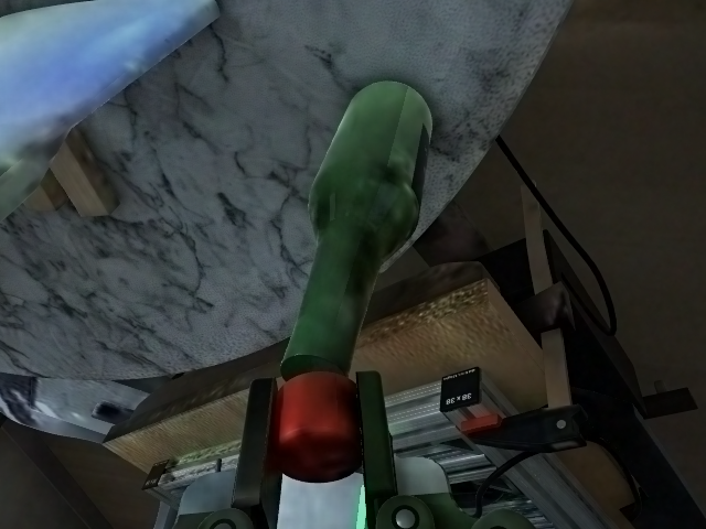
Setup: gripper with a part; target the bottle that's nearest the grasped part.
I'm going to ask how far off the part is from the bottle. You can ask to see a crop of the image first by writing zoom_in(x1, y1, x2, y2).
zoom_in(200, 280, 430, 510)
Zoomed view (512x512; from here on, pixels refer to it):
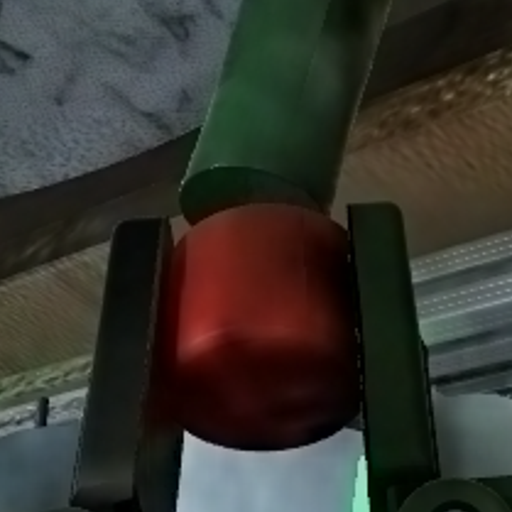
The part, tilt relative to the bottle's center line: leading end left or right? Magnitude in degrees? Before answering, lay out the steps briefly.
Leading end at (267, 268)
10 mm back along its center line: (267, 335)
If it were straight, that would be at (247, 337)
The difference has a component of 17.8 px right
At about 8.27 px/mm, that's 17.8 / 8.27 = 2.2 mm
Its back end leans asin(2.2 / 10) = 13° that way, so its leading end points left
Final answer: Left, 13 degrees
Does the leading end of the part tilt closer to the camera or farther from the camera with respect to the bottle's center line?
Farther
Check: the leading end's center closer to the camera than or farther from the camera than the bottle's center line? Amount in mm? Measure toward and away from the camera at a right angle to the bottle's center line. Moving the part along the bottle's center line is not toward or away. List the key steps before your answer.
Leading end at (267, 268), bottle at (252, 215)
Gap along the axis ≈ 11.1 mm
Pushed straight on, it lands at (286, 198)
Its miss has a component of 25.5 px closer to the camera
Scale that way ≈ 4.33 px/mm
Offset = 25.5 / 4.33 = 5.9 mm
Final answer: Closer, 5.9 mm
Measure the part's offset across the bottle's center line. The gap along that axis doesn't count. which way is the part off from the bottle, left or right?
right
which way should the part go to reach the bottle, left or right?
left
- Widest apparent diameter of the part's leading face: 193 px
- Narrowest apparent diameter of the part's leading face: 125 px
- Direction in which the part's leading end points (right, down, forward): [-0.06, -0.59, 0.80]
